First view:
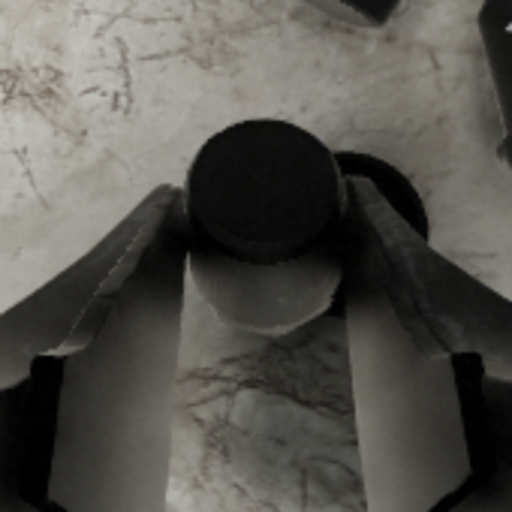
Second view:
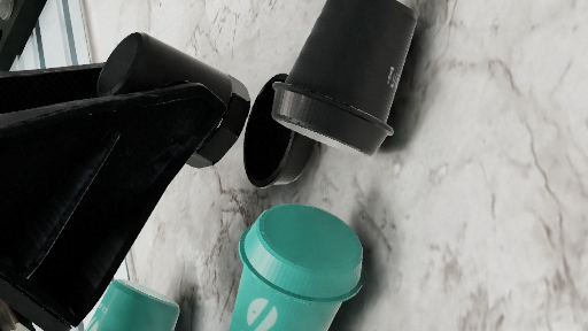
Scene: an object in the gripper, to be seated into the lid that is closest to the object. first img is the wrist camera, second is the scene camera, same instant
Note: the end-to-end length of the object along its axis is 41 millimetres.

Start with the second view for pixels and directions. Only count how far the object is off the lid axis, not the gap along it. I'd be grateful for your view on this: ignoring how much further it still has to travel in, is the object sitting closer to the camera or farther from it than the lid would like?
farther
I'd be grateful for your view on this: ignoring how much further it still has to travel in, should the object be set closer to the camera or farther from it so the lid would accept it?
closer
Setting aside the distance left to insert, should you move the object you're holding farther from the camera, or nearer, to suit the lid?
Nearer
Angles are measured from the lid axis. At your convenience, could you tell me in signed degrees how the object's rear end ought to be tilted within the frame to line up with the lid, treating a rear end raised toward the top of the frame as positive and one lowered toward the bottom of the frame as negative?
-16°
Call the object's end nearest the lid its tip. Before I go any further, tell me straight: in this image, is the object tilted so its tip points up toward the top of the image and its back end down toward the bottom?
No
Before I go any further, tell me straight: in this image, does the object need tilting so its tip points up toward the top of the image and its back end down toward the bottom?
Yes
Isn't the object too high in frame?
No
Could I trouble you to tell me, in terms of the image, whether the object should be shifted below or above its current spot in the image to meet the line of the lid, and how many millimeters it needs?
Above, 3 mm
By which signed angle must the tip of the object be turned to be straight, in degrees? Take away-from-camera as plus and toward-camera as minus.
-3°
